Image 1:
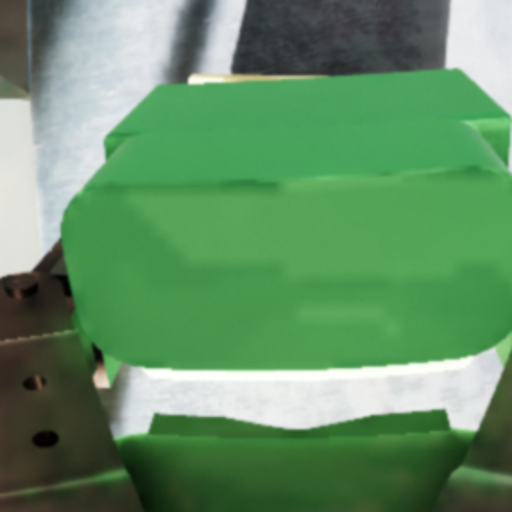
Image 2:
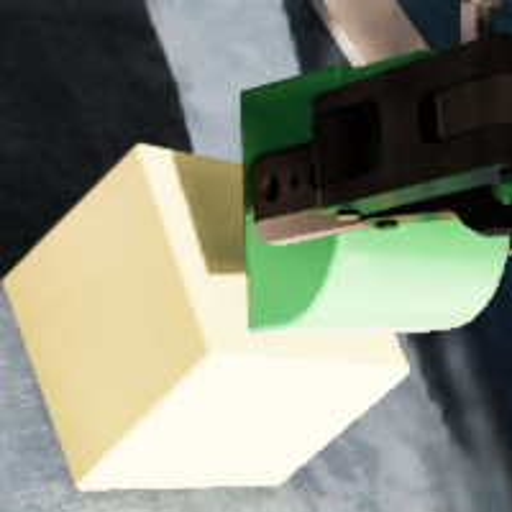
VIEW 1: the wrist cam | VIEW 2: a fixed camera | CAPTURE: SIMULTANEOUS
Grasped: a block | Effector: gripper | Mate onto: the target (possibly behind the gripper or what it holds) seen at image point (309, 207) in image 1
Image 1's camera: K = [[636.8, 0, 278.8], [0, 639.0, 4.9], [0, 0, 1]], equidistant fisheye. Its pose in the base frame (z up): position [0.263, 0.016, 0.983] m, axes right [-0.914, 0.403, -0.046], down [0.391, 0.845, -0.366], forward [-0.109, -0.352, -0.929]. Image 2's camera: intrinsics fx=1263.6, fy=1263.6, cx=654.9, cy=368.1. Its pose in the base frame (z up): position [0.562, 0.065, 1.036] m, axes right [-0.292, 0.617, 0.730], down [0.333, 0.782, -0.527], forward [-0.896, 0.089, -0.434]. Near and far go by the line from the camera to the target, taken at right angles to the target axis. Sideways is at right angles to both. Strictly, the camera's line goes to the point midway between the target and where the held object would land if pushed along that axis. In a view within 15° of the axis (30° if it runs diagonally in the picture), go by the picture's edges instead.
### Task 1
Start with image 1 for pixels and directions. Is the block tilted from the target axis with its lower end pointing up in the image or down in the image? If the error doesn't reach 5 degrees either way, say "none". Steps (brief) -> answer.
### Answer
Lower end at (308, 214)
50 mm back along its center line: (305, 351)
If it were straight, that would be at (308, 197)
The difference has a component of 156.3 px down in the image
At about 6.7 px/mm, that's 156.3 / 6.7 = 23.3 mm
Its top leans asin(23.3 / 50) = 28° that way, so its lower end points up in the image
So: Up
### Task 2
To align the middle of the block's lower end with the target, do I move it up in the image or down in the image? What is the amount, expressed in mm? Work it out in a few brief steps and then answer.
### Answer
Lower end at (308, 214), target at (309, 207)
Gap along the axis ≈ 24.5 mm
Pushed straight on, it lands at (308, 218)
Its miss has a component of 11.6 px down in the image
Scale that way ≈ 3.82 px/mm
Offset = 11.6 / 3.82 = 3.0 mm
So: 3.0 mm up
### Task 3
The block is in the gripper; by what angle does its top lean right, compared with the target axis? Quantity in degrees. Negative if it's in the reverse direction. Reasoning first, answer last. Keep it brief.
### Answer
Lower end at (308, 214)
50 mm back along its center line: (305, 351)
If it were straight, that would be at (308, 197)
The difference has a component of 4.0 px left
At about 6.89 px/mm, that's 4.0 / 6.89 = 0.6 mm
Its top leans asin(0.6 / 50) = 1° that way, so its lower end points right
So: -1
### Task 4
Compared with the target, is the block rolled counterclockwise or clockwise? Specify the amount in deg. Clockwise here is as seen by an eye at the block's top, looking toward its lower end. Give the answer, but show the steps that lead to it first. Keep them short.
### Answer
Across its lower end, its midline runs from (157, 217) to (461, 203)
Matched to the target, that would run from (156, 207) to (460, 213)
So it's rolled about 4° counterclockwise
So: 4 degrees counterclockwise
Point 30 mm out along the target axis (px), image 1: (310, 199)
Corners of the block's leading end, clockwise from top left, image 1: (141, 83), (462, 66), (456, 318), (174, 329)
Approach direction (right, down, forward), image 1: [0.05, 0.37, 0.93]
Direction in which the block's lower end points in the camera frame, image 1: [0.05, -0.11, 0.99]
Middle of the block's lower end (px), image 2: (335, 220)
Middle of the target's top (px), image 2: (279, 261)
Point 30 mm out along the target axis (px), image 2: (344, 199)
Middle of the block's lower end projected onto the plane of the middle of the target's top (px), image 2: (282, 269)
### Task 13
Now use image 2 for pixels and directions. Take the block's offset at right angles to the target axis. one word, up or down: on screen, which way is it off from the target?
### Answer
down
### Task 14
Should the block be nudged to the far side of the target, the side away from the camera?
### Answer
Yes
